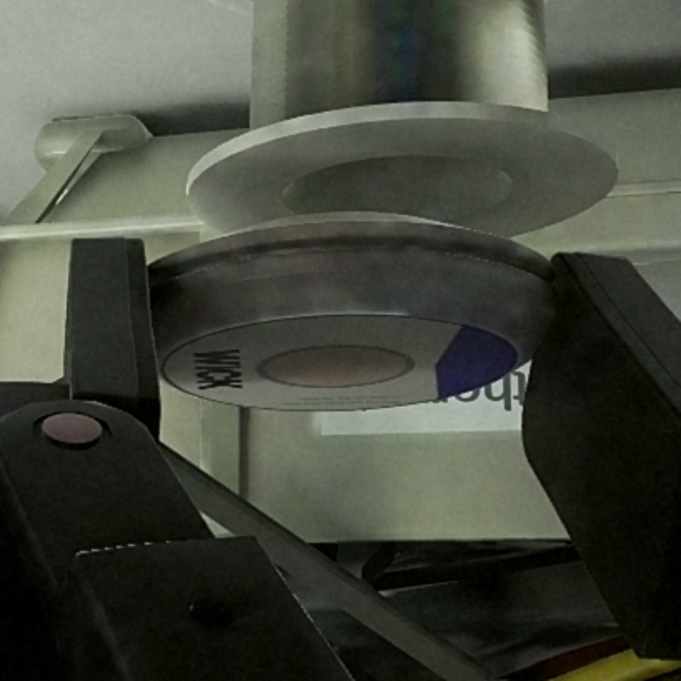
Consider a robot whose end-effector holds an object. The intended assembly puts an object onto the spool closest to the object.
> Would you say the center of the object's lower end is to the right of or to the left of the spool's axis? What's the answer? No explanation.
left

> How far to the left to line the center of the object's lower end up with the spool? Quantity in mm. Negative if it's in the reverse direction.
-6.3

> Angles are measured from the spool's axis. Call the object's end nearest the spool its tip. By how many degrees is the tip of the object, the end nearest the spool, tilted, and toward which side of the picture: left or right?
2° to the left

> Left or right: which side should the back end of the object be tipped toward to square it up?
Left

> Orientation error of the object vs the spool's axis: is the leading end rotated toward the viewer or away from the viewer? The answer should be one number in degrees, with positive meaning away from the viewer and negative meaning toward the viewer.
4

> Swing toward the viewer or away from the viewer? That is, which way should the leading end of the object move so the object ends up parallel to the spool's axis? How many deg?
toward, 4°

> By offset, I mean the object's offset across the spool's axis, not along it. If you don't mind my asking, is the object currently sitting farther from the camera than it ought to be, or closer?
closer

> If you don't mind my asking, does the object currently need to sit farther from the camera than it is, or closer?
farther

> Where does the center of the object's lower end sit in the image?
(334, 259)

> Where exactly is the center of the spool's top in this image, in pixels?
(397, 195)

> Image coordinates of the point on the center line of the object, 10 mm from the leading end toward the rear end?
(338, 354)

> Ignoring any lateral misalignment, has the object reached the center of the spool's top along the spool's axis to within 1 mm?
no

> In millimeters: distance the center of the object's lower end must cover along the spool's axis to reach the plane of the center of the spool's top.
7.7 mm

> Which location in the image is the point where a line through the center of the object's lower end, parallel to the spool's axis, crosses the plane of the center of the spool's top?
(334, 186)

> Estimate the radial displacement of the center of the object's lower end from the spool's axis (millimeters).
7.1 mm
